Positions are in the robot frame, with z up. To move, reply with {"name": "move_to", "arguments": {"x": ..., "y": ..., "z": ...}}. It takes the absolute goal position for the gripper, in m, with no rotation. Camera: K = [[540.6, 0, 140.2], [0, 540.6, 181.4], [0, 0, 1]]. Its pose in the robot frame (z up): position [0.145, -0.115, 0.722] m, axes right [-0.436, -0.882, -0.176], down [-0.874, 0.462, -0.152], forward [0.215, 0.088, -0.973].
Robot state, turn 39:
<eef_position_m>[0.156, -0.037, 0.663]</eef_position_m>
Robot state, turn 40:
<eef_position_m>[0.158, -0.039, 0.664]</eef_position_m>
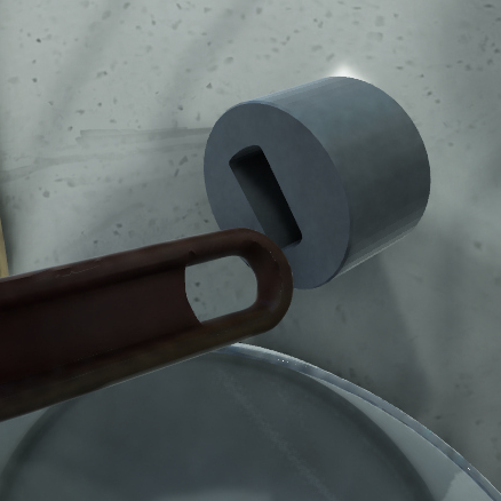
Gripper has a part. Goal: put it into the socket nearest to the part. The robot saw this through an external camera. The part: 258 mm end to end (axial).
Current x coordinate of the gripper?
0.158
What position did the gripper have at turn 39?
[0.156, -0.037, 0.663]
